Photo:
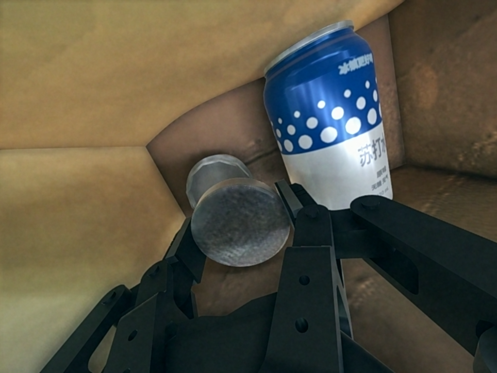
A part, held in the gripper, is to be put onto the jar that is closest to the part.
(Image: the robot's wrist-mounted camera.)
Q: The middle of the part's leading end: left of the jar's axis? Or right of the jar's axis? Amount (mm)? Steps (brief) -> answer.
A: Leading end at (241,219), jar at (219,192)
Gap along the axis ≈ 26.7 mm
Pushed straight on, it lands at (240,202)
Its miss has a component of 21.8 px right
Scale that way ≈ 1.31 px/mm
Offset = 21.8 / 1.31 = 16.6 mm
Answer: right, 16.6 mm
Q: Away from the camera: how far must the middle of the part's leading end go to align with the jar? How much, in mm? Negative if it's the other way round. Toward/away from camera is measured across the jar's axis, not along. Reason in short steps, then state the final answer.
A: Leading end at (241,219), jar at (219,192)
Gap along the axis ≈ 26.7 mm
Pushed straight on, it lands at (240,202)
Its miss has a component of 7.1 px away from the camera
Scale that way ≈ 1.21 px/mm
Offset = 7.1 / 1.21 = 5.9 mm
Answer: -5.9
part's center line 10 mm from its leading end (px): (241,229)
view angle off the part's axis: 34°
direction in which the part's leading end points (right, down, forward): [-0.04, -0.39, 0.92]
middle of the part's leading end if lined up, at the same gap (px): (215,207)
